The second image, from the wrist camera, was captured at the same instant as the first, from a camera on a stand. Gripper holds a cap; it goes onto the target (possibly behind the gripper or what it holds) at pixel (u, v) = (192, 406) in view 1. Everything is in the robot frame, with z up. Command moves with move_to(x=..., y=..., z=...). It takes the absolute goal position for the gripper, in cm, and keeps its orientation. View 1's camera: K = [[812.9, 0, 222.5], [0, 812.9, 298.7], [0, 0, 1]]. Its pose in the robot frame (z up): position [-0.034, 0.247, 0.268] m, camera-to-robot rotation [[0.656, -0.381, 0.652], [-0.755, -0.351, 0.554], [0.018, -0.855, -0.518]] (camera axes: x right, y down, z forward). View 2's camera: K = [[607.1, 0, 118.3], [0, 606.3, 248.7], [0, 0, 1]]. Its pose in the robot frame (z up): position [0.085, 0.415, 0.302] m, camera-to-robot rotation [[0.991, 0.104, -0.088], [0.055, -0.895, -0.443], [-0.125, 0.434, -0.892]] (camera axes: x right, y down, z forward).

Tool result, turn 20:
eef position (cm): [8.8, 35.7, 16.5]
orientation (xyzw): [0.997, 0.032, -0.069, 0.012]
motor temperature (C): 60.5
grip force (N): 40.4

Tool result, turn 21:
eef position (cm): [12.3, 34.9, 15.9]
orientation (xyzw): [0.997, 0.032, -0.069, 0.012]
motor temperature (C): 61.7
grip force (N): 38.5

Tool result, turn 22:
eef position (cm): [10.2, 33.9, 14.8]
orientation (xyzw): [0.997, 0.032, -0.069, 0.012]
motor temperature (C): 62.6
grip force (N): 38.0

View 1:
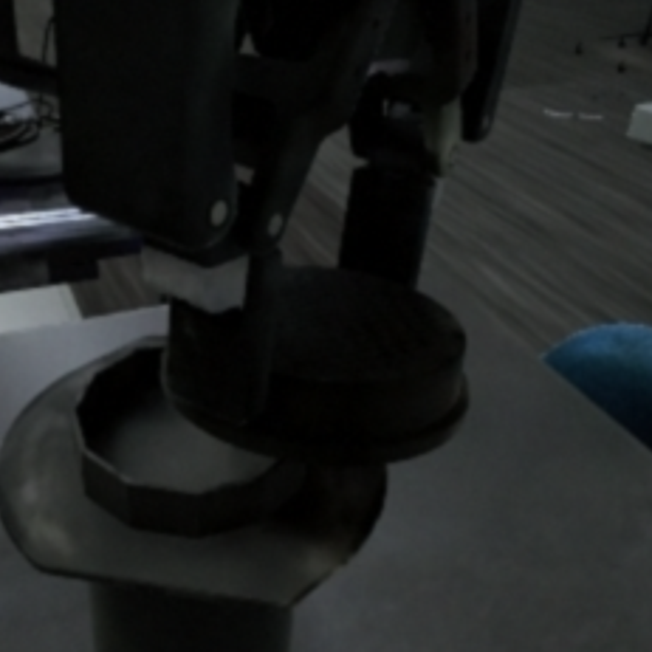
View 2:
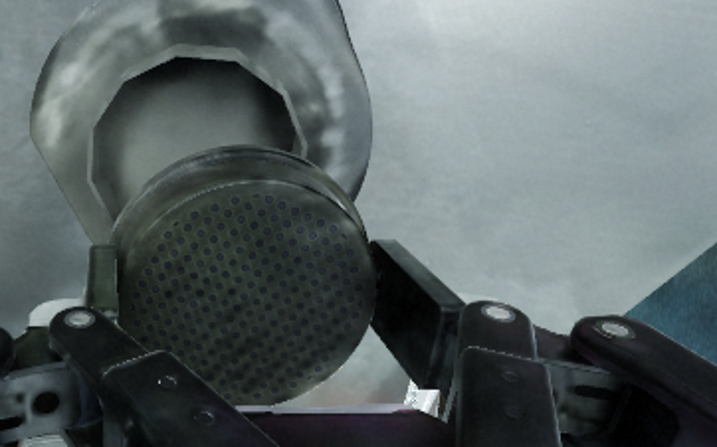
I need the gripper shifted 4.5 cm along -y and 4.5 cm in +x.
move_to(x=14.7, y=29.4, z=14.8)
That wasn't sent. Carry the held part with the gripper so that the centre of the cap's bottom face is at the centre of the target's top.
move_to(x=8.8, y=36.6, z=13.4)
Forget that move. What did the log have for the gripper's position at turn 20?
[8.8, 35.7, 16.5]
